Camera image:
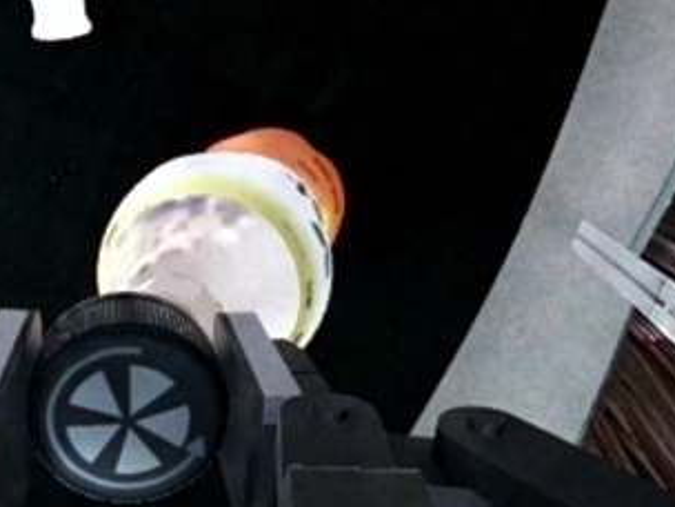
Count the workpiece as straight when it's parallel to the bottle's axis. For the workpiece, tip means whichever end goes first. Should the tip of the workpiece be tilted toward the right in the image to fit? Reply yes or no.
yes
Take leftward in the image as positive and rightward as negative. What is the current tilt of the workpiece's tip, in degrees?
19°
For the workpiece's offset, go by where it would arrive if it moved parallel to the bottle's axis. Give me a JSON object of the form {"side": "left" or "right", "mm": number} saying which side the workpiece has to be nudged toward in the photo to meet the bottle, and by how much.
{"side": "left", "mm": 2.6}
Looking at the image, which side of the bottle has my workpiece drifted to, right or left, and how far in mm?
Right, 2.6 mm
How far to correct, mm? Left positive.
2.6 mm
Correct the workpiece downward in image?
Yes
